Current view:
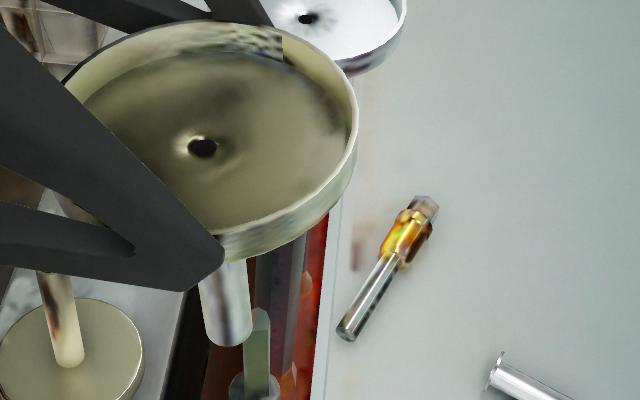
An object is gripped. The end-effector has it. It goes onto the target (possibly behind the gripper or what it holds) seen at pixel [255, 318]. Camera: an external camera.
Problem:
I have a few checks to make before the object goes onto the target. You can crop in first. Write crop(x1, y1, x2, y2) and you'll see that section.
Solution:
crop(170, 250, 320, 400)
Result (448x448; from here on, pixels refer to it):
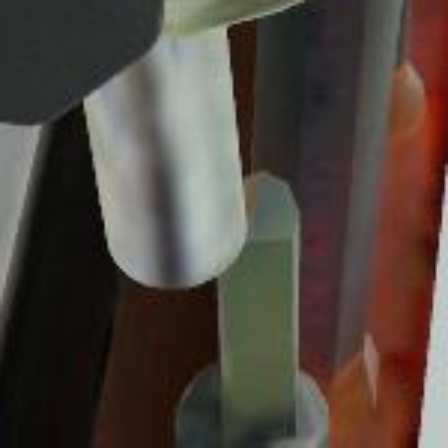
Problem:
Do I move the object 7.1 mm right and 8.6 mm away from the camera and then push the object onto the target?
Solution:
No. Swing the object's top 5° right, pivoting on its leading end. Then make that move, and guide it straight on.
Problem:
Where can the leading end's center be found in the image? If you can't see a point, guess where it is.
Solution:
x=176, y=230
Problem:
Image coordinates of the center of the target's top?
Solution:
x=256, y=205
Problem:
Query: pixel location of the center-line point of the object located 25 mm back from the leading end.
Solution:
x=153, y=56
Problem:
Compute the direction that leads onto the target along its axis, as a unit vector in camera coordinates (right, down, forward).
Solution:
[-0.08, 0.67, 0.74]
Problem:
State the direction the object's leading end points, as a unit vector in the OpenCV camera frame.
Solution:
[0.01, 0.67, 0.74]
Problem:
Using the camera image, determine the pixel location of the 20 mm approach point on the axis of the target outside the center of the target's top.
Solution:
x=263, y=75
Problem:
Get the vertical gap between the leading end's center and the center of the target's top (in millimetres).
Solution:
8.3 mm
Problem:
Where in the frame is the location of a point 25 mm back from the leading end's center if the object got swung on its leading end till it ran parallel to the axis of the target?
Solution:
x=180, y=57
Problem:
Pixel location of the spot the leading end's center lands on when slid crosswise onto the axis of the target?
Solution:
x=258, y=153
